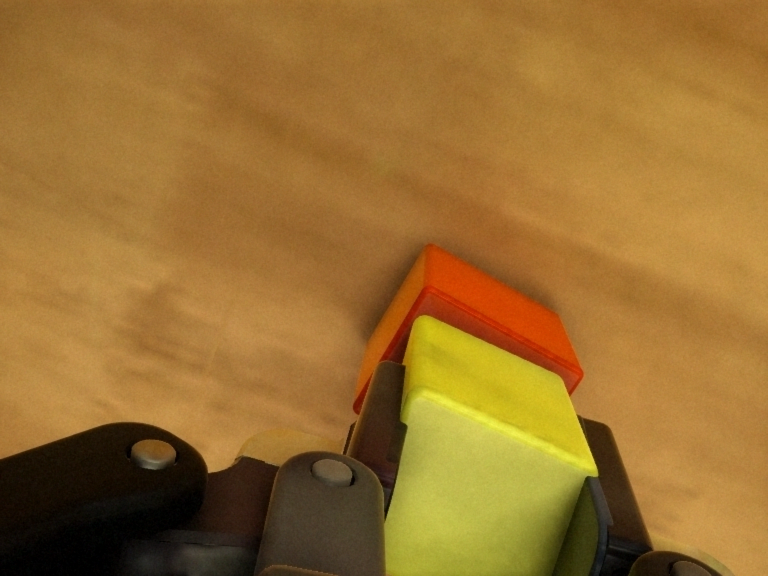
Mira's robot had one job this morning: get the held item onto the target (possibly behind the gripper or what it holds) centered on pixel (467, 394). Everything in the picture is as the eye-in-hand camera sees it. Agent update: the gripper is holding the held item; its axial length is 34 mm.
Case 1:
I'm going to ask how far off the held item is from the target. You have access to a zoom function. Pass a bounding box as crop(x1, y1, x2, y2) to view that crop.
crop(170, 126, 620, 576)
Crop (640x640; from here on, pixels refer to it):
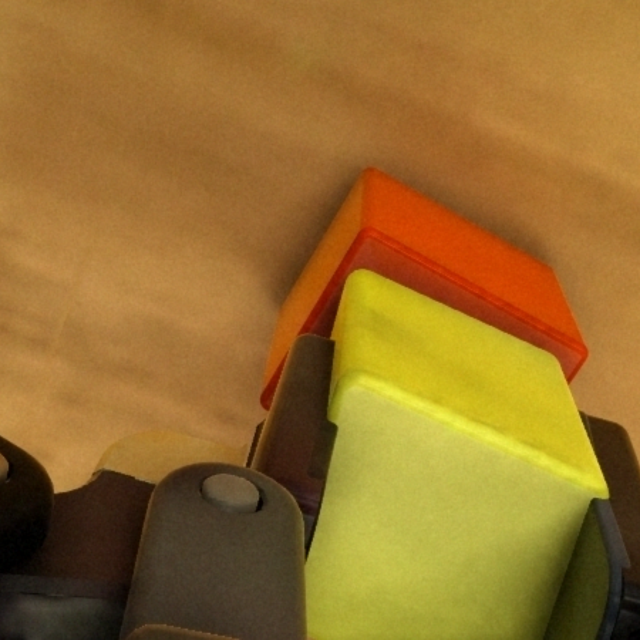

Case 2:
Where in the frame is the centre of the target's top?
(422, 381)

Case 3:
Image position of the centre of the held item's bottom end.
(425, 413)

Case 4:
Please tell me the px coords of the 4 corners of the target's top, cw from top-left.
(366, 224), (596, 353), (473, 527), (254, 408)

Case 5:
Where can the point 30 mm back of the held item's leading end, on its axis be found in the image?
(433, 538)

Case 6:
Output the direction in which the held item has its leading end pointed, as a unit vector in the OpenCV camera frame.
[0.07, -0.27, 0.96]

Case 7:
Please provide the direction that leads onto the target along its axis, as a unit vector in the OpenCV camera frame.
[0.06, -0.29, 0.96]

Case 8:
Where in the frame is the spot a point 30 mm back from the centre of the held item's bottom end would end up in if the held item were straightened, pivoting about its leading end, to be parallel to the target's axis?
(436, 545)

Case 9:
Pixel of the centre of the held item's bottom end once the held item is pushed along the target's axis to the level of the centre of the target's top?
(424, 408)

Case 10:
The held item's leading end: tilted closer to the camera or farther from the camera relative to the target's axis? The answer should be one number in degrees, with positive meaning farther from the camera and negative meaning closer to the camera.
1

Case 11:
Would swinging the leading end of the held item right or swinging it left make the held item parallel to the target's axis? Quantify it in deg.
0°

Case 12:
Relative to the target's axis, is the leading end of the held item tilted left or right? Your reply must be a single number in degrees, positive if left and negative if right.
0

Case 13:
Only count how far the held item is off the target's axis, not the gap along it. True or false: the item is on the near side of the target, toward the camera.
False

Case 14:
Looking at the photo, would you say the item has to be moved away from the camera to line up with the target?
No

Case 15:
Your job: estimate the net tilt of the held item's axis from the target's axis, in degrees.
1°
